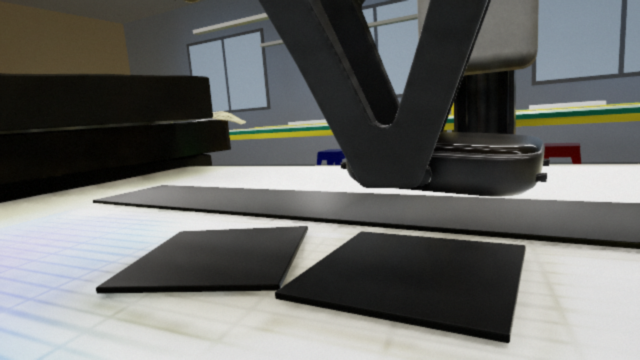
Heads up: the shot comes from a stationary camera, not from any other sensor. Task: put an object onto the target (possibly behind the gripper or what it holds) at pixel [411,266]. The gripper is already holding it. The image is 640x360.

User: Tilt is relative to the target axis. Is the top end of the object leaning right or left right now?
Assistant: Right

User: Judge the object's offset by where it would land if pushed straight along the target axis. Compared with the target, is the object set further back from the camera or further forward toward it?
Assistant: Further back

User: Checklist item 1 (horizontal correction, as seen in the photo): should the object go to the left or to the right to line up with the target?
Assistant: Left

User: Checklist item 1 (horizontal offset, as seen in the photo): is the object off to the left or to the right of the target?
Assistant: Right
